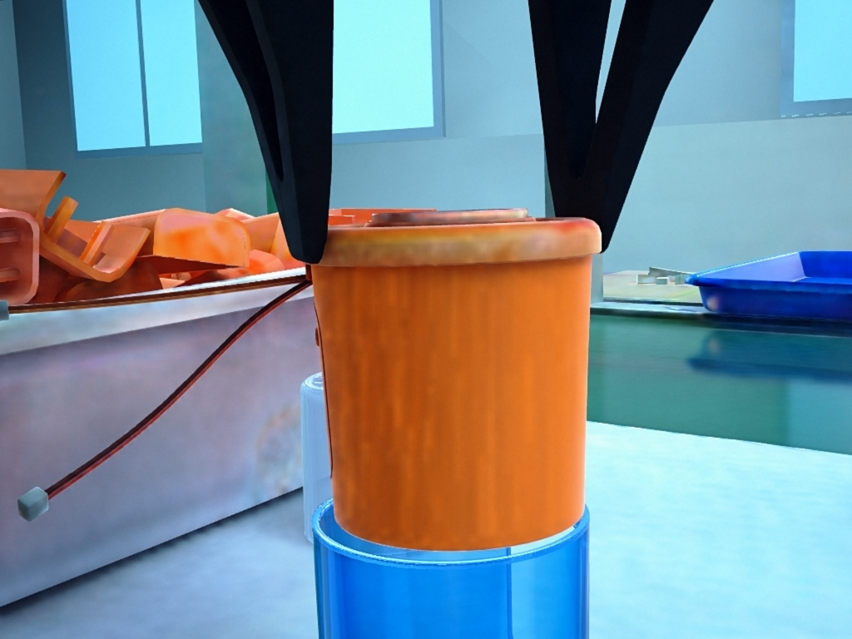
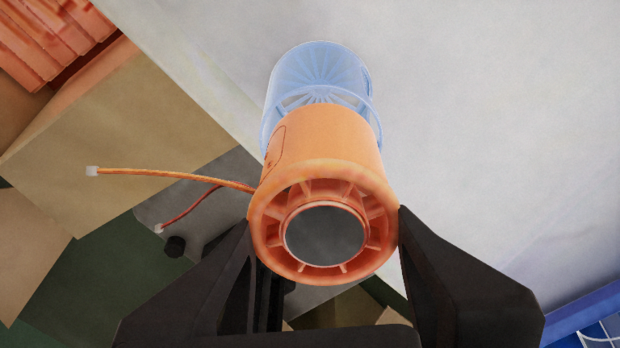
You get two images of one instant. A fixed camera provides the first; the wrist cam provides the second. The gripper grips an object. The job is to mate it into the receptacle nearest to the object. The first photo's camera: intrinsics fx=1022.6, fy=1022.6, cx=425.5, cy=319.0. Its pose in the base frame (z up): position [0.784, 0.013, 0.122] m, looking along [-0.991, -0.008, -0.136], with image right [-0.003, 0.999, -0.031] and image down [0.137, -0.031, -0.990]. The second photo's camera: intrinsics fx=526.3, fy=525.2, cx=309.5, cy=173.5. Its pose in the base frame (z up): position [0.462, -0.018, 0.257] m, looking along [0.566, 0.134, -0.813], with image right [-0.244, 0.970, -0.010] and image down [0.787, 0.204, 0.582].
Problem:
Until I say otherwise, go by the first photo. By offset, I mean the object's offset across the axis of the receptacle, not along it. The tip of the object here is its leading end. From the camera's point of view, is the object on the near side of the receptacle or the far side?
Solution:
The near side.
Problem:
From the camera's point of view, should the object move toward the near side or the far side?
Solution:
Toward the far side.
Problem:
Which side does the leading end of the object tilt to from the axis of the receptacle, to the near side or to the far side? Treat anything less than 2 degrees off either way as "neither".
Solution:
neither
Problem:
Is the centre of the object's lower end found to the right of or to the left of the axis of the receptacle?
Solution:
right
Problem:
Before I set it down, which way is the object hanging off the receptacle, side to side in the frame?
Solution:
Right
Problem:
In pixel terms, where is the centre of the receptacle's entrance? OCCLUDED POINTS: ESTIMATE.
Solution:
[450, 512]
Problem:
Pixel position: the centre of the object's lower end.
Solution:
[458, 510]
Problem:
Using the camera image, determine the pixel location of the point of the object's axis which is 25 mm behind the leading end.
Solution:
[454, 386]
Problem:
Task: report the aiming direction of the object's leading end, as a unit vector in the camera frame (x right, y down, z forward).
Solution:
[0.03, 0.99, 0.11]
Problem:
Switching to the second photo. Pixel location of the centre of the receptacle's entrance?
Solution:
[320, 141]
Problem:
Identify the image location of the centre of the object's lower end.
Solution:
[322, 151]
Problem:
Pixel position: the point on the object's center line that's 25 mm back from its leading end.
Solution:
[323, 183]
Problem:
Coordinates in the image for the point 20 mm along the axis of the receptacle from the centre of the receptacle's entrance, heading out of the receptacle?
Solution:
[321, 166]
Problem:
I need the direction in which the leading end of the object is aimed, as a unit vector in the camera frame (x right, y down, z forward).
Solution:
[0.01, -0.56, 0.83]
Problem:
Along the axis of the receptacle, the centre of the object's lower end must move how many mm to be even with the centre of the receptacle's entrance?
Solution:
2 mm
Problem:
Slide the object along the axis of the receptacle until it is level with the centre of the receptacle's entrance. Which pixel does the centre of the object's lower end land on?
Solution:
[322, 149]
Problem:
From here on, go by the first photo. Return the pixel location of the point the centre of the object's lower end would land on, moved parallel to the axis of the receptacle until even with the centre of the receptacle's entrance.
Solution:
[459, 518]
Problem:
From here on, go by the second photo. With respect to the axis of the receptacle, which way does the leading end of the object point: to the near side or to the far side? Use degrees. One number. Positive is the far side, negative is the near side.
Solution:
1
